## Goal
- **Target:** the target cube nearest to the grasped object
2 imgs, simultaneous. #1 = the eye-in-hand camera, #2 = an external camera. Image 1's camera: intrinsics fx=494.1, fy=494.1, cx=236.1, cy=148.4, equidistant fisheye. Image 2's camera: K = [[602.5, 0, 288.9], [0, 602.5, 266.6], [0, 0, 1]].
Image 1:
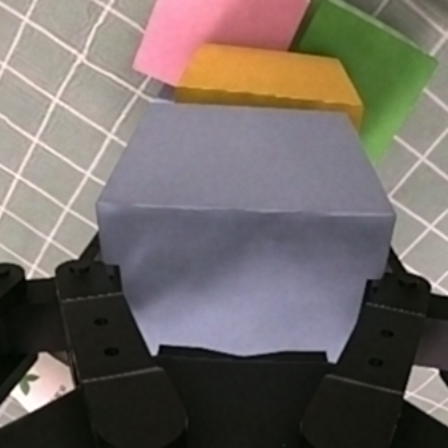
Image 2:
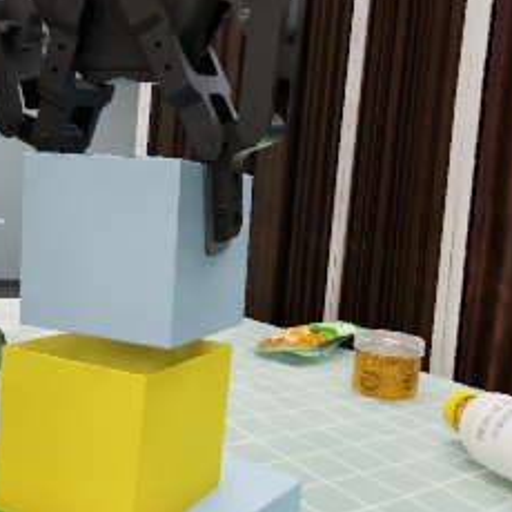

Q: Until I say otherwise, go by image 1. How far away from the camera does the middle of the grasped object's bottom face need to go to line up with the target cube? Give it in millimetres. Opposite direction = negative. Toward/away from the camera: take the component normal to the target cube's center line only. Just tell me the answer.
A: -0.8
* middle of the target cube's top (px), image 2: (126, 343)
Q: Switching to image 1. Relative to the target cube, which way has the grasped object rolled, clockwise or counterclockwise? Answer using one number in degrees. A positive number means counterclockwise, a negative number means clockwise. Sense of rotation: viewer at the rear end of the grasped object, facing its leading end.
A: 3
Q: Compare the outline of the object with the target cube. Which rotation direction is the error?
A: Counterclockwise
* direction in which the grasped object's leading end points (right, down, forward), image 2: [-0.07, 0.99, 0.08]
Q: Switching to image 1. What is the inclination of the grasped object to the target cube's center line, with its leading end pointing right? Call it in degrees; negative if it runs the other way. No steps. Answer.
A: -1
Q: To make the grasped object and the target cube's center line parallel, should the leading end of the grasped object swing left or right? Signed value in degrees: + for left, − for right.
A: -1
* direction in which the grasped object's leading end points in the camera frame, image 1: [0.03, -0.41, 0.91]
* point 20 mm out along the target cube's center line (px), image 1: (258, 207)
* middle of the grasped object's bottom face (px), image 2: (139, 325)
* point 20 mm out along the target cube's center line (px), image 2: (130, 299)
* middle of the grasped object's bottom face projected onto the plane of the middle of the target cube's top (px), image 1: (245, 181)
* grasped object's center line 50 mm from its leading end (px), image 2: (146, 211)
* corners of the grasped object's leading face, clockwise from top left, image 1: (149, 101), (348, 110), (324, 268), (156, 260)
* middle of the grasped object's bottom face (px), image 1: (244, 192)
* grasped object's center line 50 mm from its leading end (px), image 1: (242, 277)
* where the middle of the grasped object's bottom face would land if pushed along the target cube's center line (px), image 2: (138, 345)
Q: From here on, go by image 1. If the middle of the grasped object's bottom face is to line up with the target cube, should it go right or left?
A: right
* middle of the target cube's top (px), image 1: (259, 180)
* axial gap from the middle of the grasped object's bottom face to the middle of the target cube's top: 9.0 mm
